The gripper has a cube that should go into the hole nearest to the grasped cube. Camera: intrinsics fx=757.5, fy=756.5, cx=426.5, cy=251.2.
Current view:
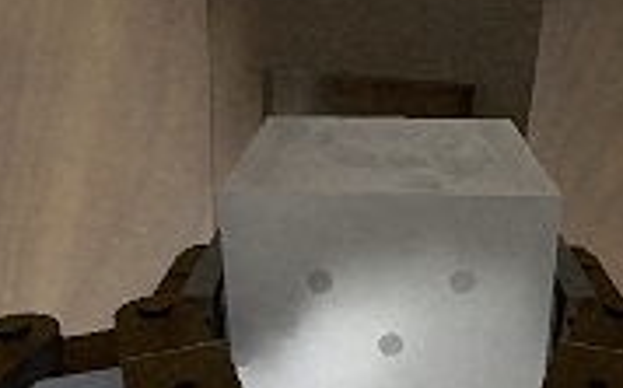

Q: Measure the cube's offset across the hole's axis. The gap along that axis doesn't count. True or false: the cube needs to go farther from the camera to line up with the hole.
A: False
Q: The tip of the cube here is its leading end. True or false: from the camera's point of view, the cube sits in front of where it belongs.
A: False
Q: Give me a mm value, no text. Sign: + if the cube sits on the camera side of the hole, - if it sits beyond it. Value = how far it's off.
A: -4.6
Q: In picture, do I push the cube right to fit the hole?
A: No
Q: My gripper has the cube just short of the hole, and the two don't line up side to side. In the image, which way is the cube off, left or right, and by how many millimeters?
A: Right, 4.5 mm
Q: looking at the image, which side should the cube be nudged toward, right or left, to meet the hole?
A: left
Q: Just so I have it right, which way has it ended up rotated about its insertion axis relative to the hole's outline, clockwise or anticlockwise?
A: Anticlockwise
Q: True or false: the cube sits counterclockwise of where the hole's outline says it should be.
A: True.
